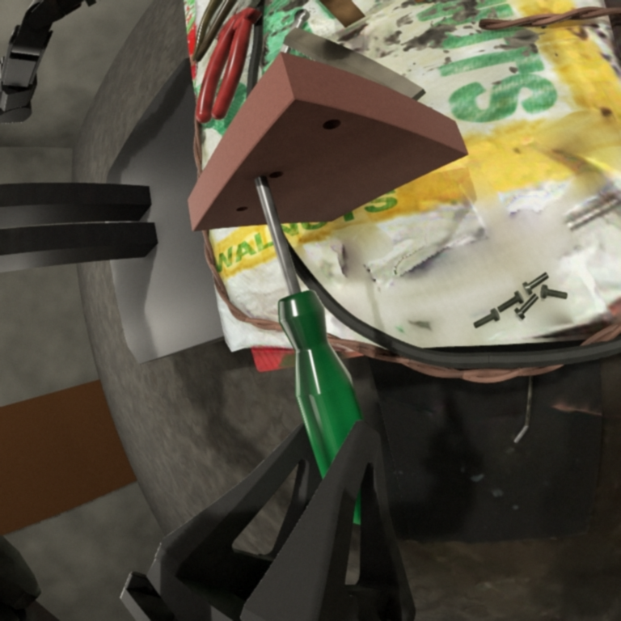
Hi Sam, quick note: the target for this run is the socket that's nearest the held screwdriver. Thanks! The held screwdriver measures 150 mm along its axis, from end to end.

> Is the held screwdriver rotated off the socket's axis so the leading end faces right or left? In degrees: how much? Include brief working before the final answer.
Leading end at [260, 177]
50 mm back along its center line: [296, 297]
If it were straight, that would be at [286, 300]
The difference has a component of 10.2 px right
At about 2.68 px/mm, that's 10.2 / 2.68 = 3.8 mm
Its back end leans asin(3.8 / 50) = 4° that way, so its leading end points left
So: 4° left
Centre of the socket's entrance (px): [276, 174]
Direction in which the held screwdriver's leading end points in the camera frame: [-0.29, -0.96, -0.02]

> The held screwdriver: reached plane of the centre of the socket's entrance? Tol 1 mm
Yes
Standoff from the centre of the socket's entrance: 0.5 mm
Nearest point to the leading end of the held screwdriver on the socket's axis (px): [276, 175]
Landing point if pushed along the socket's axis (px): [260, 176]
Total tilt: 4°
